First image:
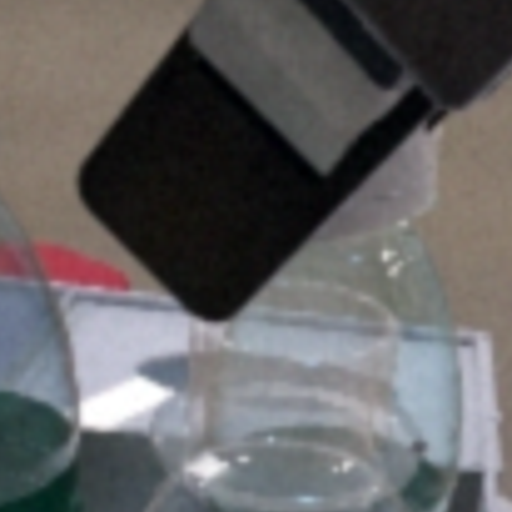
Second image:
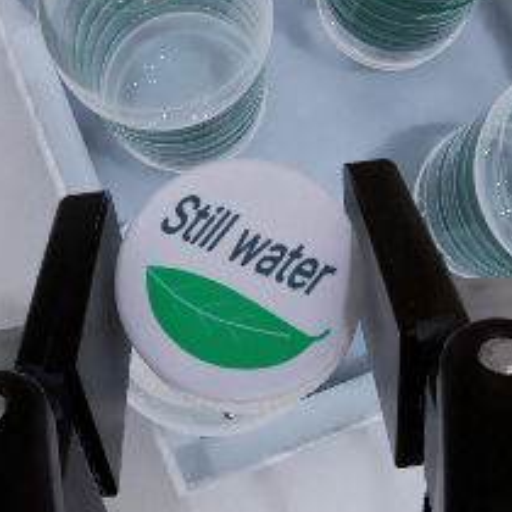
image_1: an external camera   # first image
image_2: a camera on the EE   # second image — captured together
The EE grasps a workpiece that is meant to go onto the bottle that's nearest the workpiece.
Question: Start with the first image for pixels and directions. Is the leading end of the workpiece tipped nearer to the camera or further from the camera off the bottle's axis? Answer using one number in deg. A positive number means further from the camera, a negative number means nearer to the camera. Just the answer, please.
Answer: -3

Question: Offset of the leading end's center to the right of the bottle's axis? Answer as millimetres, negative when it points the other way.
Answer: -0.6

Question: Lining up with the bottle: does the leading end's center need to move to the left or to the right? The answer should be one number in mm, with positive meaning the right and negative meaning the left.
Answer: 0.6

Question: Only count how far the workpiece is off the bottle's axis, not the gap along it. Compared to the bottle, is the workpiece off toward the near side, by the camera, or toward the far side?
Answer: Toward the far side, 9.6 mm.

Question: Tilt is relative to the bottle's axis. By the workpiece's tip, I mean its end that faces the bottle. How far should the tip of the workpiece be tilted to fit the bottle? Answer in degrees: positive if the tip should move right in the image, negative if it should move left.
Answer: -12°

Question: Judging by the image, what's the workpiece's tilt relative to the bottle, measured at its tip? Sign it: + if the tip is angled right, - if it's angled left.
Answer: 12°

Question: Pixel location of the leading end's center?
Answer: (299, 208)

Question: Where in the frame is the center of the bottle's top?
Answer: (296, 316)

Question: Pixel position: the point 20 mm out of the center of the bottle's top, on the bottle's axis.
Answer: (309, 148)

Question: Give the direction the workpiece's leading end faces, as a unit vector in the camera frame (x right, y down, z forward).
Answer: [0.11, 0.88, 0.47]

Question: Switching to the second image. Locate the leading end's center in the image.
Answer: (244, 299)

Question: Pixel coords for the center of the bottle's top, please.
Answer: (191, 328)

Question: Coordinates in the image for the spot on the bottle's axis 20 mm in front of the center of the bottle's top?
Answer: (179, 336)

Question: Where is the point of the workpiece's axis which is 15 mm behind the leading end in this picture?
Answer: (238, 275)

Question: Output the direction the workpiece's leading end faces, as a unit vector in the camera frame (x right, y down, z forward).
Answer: [0.13, 0.22, 0.97]

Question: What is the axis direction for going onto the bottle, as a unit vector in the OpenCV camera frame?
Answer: [0.09, 0.01, 1.00]

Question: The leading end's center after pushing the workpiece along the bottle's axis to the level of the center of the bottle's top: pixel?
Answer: (244, 297)

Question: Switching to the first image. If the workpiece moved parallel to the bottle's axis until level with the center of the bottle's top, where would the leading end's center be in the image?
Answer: (294, 286)

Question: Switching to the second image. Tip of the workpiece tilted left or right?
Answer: Right

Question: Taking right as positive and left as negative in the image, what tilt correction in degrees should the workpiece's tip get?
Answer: -2°

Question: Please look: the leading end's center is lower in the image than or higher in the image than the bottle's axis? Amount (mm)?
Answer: Higher, 4.7 mm

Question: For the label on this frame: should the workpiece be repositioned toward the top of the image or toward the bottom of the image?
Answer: Bottom
